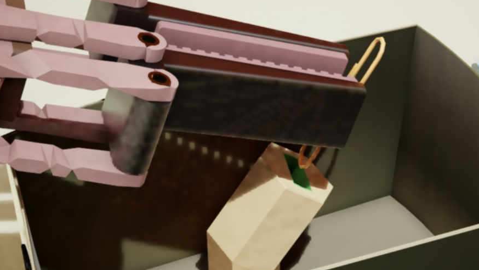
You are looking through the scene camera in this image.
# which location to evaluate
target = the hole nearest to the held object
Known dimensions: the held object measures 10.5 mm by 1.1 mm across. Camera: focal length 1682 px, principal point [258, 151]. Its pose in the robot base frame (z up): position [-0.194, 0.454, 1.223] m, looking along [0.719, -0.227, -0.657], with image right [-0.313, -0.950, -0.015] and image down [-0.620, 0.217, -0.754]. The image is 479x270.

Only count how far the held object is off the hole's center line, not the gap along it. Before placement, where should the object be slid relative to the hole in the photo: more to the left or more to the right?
It should be slid more to the right.
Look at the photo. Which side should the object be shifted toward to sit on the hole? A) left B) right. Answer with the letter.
B
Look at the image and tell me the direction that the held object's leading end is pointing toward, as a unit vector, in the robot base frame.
[0.00, 0.52, -0.85]
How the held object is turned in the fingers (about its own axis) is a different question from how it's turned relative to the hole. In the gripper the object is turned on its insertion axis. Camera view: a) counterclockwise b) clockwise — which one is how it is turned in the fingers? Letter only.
b
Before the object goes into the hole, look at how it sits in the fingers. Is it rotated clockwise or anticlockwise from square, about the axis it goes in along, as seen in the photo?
It's rotated clockwise from square.
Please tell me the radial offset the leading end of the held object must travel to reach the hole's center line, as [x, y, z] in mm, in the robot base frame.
[2.2, -2.1, -1.5]
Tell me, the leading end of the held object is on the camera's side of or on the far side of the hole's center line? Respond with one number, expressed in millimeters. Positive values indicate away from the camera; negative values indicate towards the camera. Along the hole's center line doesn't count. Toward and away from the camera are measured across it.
-3.3
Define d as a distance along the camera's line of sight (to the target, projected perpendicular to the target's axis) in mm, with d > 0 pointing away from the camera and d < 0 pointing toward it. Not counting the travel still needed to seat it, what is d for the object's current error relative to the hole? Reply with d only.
-3.3
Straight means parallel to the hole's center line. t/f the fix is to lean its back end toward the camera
false
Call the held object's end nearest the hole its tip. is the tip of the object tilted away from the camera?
yes
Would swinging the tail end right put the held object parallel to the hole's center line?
Yes
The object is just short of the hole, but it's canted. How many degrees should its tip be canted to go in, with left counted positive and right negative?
+3°
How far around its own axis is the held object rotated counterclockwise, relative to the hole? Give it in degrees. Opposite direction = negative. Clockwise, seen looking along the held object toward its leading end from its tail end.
-4
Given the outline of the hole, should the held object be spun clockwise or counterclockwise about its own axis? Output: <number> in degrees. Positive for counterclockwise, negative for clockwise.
4
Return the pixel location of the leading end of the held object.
[299, 165]
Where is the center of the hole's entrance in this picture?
[297, 171]
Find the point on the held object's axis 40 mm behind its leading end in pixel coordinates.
[369, 58]
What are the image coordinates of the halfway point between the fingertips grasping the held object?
[334, 95]
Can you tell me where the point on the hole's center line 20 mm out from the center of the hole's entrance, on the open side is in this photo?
[334, 120]
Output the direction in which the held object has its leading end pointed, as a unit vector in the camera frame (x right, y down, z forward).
[-0.48, 0.76, 0.44]
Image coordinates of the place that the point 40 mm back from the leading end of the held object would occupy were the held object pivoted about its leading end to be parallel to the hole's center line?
[376, 60]
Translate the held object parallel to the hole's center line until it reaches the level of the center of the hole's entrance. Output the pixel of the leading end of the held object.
[293, 174]
